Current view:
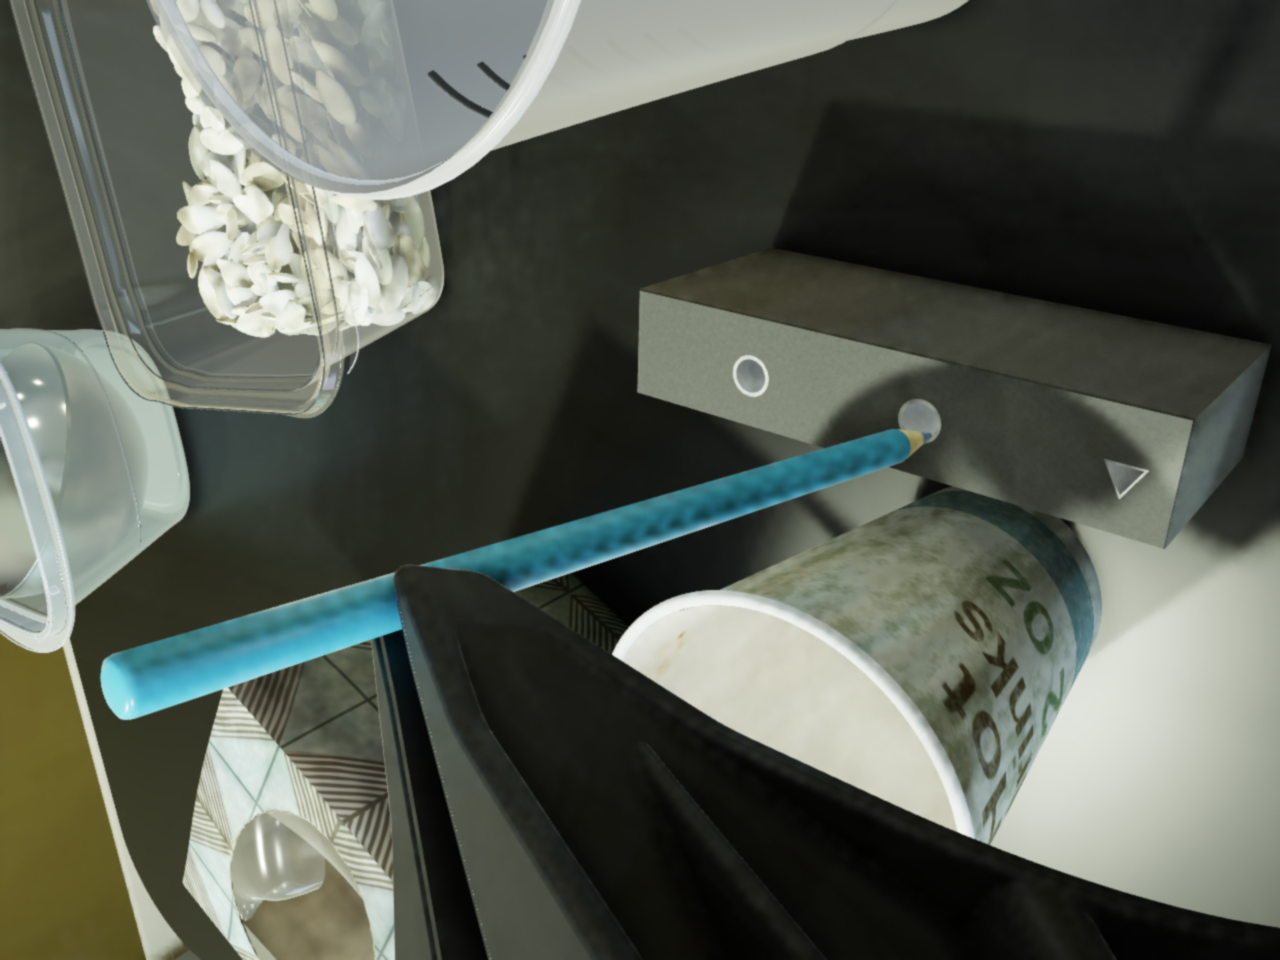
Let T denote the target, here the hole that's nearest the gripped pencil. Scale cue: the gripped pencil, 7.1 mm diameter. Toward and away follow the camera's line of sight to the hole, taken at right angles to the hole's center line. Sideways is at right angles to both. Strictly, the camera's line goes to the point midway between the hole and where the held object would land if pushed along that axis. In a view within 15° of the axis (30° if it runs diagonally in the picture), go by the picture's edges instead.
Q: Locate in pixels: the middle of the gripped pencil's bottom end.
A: (929, 435)
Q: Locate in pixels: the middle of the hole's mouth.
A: (919, 421)
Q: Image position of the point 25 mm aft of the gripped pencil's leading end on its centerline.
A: (868, 454)
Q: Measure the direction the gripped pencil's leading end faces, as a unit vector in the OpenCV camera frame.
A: [0.66, -0.18, 0.73]
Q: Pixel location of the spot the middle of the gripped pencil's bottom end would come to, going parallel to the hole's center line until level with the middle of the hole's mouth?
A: (934, 432)
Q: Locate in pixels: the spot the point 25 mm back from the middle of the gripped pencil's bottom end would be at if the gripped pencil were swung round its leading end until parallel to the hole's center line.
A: (873, 471)
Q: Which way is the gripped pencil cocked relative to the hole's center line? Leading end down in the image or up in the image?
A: down
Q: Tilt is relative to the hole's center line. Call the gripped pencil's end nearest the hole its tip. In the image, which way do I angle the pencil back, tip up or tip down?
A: Tip up
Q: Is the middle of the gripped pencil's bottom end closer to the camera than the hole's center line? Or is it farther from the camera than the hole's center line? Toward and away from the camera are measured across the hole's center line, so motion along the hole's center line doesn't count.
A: closer
